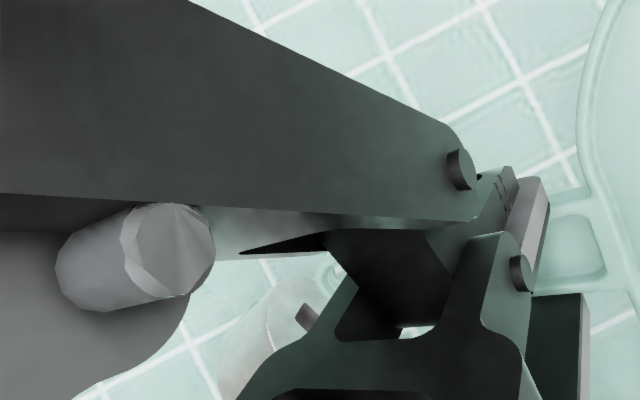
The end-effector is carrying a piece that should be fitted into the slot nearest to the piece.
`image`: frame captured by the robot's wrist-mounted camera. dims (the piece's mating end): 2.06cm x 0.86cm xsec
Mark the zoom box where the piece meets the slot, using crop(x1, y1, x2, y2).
crop(200, 200, 400, 400)
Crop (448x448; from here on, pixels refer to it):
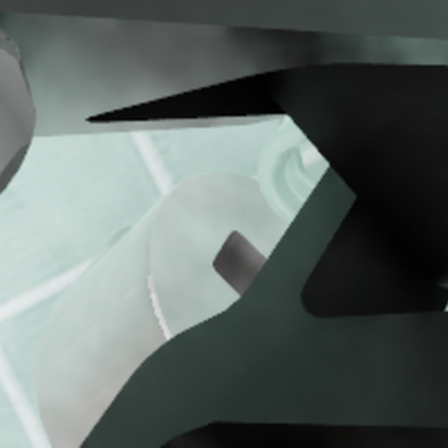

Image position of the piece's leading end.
(273, 182)

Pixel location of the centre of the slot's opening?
(275, 297)

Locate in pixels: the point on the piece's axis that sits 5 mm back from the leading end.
(300, 177)

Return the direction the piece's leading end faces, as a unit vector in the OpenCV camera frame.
[-0.75, 0.24, 0.61]

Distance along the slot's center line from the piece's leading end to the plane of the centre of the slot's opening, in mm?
12.1 mm

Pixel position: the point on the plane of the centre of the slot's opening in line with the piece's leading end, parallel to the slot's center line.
(224, 226)

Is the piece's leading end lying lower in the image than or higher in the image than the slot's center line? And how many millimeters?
12.6 mm higher

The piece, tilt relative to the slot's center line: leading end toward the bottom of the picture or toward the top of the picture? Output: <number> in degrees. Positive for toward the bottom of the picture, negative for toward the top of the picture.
-25

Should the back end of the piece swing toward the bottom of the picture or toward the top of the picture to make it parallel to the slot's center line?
up

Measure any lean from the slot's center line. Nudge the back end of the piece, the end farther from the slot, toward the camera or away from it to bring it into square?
Away from it

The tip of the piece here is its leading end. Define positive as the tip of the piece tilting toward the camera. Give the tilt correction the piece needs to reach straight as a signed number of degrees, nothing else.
8
